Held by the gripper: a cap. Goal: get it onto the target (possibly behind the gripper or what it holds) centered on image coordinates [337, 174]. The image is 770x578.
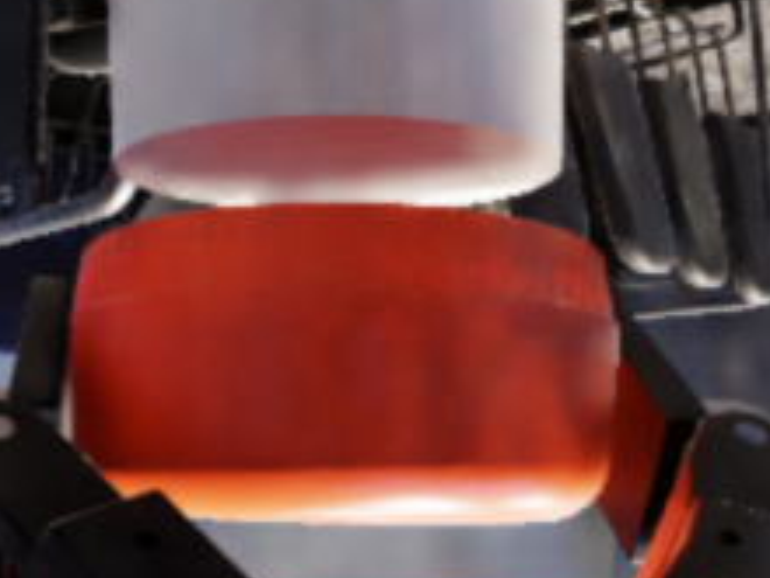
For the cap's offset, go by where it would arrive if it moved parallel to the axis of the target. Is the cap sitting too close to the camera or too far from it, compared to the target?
Too close
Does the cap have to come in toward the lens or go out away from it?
out
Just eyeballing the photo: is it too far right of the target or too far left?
It's too far right.
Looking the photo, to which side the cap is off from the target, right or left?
Right
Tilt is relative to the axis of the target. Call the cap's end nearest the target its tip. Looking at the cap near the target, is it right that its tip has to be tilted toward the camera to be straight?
Yes
